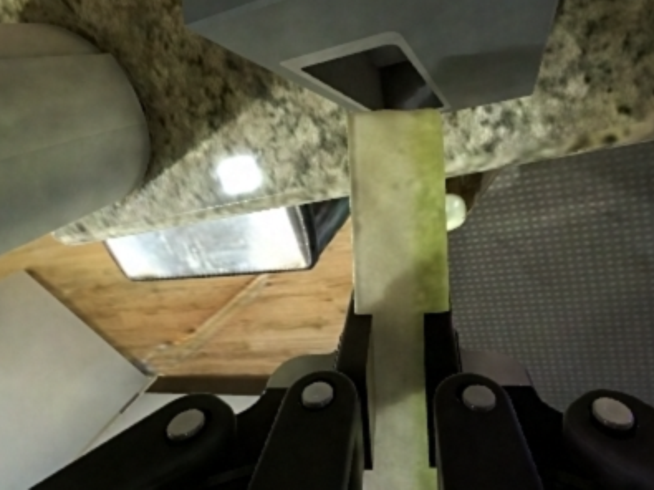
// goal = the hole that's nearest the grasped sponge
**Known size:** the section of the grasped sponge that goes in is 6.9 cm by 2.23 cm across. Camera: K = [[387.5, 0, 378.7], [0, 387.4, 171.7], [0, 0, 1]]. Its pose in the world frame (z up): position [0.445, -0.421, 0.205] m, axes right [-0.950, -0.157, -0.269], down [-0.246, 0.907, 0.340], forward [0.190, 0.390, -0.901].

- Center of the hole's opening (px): (389, 92)
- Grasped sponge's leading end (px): (393, 123)
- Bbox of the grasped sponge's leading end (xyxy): [345, 103, 441, 134]
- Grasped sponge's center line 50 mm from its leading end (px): (401, 282)
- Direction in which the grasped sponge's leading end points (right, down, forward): [-0.05, -1.00, -0.01]
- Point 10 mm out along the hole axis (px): (394, 122)
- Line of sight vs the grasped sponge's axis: 83°

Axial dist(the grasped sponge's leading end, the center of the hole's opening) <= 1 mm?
No
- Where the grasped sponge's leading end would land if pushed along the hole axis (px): (388, 90)
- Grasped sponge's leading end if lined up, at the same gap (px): (394, 124)
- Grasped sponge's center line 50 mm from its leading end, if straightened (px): (416, 285)

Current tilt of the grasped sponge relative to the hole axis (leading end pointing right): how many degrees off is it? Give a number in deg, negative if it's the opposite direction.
6

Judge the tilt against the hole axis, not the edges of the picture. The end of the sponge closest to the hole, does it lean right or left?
It leans right.

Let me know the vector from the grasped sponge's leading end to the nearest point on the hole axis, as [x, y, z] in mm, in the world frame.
[0.0, 0.7, -1.5]

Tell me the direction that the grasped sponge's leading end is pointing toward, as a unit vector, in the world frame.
[0.29, -0.90, -0.32]

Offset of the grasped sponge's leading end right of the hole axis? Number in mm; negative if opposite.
0

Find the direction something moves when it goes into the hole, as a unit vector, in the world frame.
[0.39, -0.84, -0.38]

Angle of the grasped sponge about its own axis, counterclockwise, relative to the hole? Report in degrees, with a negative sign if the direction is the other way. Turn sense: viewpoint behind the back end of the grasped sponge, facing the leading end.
-16

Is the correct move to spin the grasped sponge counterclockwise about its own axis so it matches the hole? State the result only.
Yes

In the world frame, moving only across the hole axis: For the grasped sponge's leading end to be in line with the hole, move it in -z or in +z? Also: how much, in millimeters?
-z, 2 mm

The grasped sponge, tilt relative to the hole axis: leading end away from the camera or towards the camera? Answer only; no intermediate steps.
Towards

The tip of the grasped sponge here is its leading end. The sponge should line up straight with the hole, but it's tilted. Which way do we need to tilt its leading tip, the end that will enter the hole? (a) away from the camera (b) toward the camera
a

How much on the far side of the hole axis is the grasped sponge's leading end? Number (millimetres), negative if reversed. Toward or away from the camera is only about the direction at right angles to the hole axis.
-2

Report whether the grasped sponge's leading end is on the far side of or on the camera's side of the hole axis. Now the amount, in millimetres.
Camera's side, 2 mm
